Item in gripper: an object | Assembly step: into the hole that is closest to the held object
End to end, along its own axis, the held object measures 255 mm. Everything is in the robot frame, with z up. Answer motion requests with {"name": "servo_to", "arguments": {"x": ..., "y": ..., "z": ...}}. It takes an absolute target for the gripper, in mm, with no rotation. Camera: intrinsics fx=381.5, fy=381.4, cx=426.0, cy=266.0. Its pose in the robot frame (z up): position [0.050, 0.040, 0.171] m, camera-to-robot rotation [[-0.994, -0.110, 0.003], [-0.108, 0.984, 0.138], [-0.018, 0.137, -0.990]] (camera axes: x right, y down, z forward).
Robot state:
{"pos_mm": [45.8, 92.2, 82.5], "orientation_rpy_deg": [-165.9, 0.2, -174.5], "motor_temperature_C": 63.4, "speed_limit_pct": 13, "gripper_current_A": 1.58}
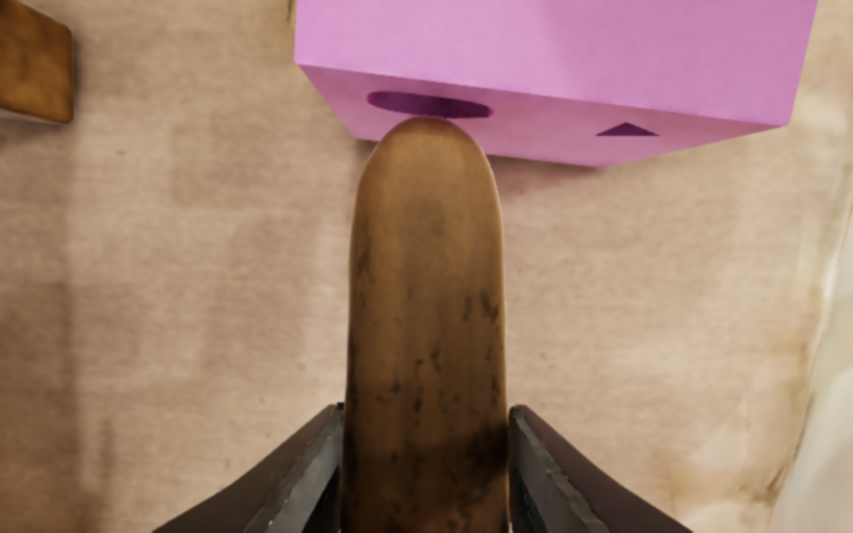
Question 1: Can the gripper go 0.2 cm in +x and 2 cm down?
{"name": "servo_to", "arguments": {"x": 47.8, "y": 92.2, "z": 62.5}}
